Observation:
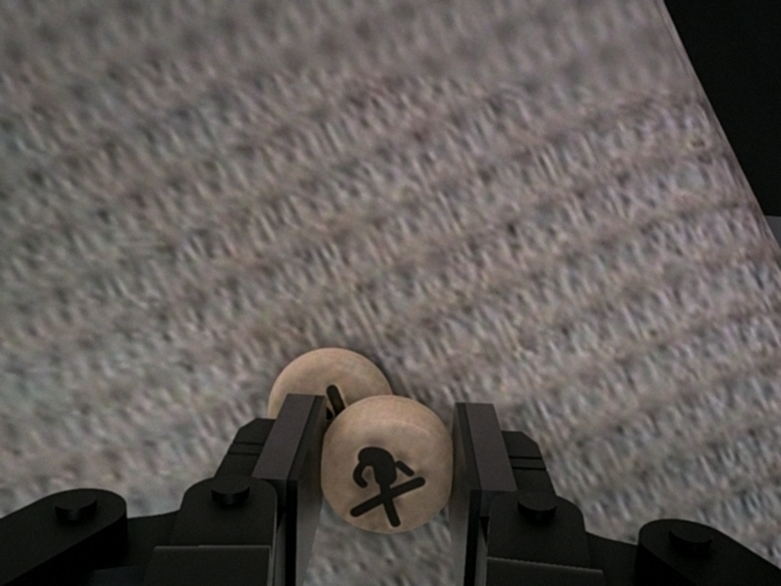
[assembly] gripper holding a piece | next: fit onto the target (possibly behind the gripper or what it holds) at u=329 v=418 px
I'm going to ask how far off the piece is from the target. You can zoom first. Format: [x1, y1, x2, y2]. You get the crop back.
[180, 196, 570, 586]
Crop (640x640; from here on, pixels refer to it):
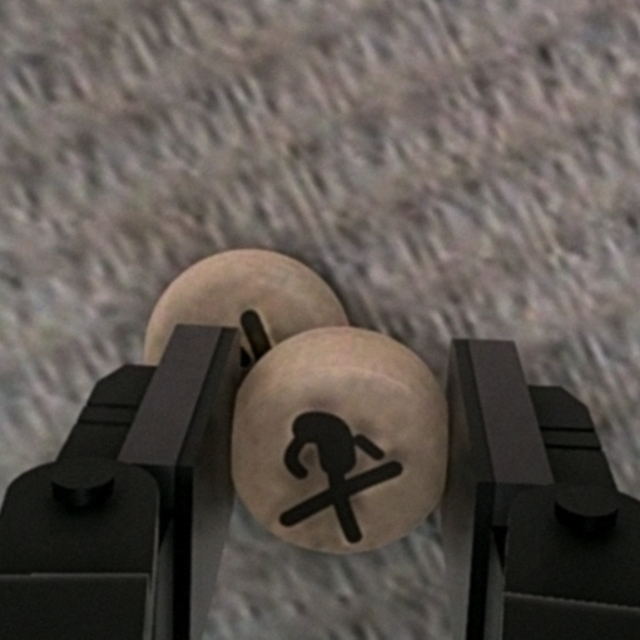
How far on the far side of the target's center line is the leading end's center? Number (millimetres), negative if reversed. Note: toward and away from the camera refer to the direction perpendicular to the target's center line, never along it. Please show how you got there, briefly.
Leading end at (341, 413), target at (244, 364)
Gap along the axis ≈ 5.1 mm
Pushed straight on, it lands at (342, 400)
Its miss has a component of 16.5 px further from the camera
Scale that way ≈ 8.24 px/mm
Offset = 16.5 / 8.24 = 2.0 mm
Answer: 2.0
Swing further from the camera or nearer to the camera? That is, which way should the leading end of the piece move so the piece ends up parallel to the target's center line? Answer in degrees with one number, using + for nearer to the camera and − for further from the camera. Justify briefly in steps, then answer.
If it were straight, the piece would be seen about 17° from end-on
It's seen about 32° from end-on
Its tail end leans 32 - 17 = 15° further from the camera, so its leading end points nearer to the camera
Answer: -15
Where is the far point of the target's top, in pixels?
(226, 460)
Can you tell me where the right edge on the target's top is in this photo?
(344, 384)
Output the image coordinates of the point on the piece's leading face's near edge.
(361, 323)
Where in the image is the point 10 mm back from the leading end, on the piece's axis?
(338, 463)
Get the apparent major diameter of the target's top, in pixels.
200 px
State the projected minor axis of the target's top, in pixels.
194 px
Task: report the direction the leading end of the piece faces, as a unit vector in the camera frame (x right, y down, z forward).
[0.03, -0.37, 0.93]
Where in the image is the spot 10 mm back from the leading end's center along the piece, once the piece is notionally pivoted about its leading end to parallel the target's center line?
(340, 442)
